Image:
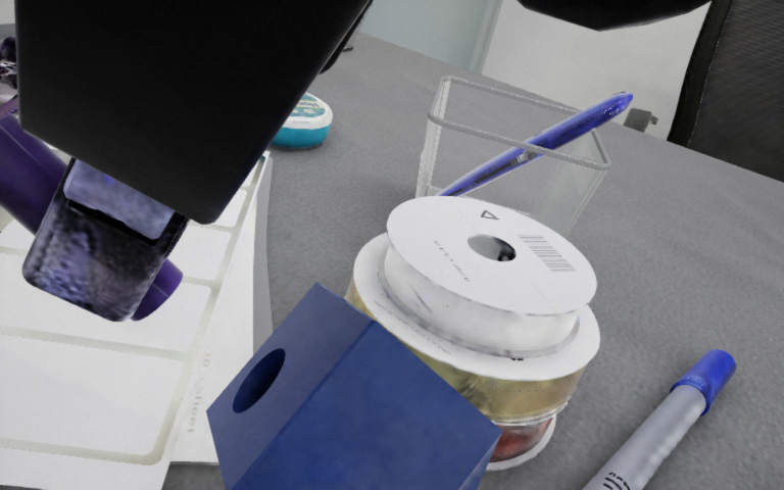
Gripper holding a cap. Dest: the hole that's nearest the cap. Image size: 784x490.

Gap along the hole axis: 27.7 mm
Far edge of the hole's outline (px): [249, 372]
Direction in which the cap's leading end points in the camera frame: [0.57, 0.69, 0.43]
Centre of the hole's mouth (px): [258, 379]
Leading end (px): [158, 296]
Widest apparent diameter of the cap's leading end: 70 px
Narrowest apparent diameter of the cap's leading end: 18 px
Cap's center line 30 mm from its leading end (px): [46, 196]
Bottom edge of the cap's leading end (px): [133, 321]
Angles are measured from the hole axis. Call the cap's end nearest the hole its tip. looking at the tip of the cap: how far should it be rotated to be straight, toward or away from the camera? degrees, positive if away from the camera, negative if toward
-7°
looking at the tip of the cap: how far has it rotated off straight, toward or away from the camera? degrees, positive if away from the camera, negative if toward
+7°
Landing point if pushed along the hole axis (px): [254, 369]
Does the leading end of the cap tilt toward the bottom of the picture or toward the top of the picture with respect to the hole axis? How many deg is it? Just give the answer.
Down, 4°
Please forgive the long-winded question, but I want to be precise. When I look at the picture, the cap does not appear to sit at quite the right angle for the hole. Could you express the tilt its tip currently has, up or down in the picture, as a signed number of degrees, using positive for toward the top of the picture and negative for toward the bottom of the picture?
-4°
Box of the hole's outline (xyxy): [232, 348, 285, 413]
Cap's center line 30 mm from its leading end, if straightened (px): [37, 204]
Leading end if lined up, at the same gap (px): [158, 303]
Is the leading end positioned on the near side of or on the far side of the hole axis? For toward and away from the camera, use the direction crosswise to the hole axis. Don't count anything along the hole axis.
Far side
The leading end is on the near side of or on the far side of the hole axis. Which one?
Far side
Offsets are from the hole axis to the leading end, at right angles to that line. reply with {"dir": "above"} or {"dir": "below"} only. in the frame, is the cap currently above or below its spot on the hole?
{"dir": "above"}
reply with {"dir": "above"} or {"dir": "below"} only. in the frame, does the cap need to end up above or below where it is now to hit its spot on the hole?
{"dir": "below"}
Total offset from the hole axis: 7.1 mm
